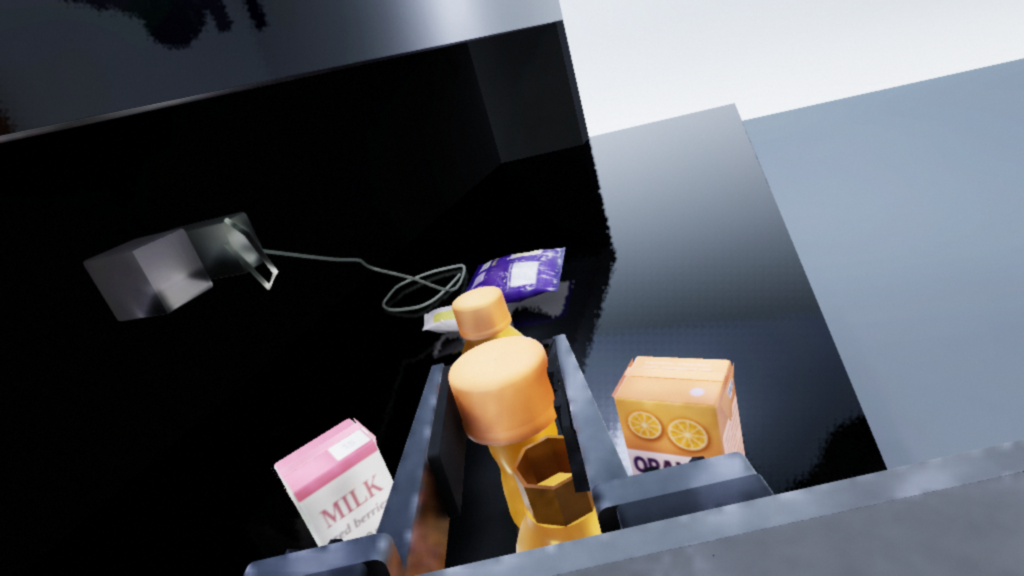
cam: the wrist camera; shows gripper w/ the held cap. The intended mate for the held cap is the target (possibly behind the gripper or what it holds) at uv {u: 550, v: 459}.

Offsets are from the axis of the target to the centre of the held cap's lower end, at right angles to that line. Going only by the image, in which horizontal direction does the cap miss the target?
Leftward
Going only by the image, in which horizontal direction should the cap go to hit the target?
Rightward
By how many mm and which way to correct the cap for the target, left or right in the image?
6.6 mm right
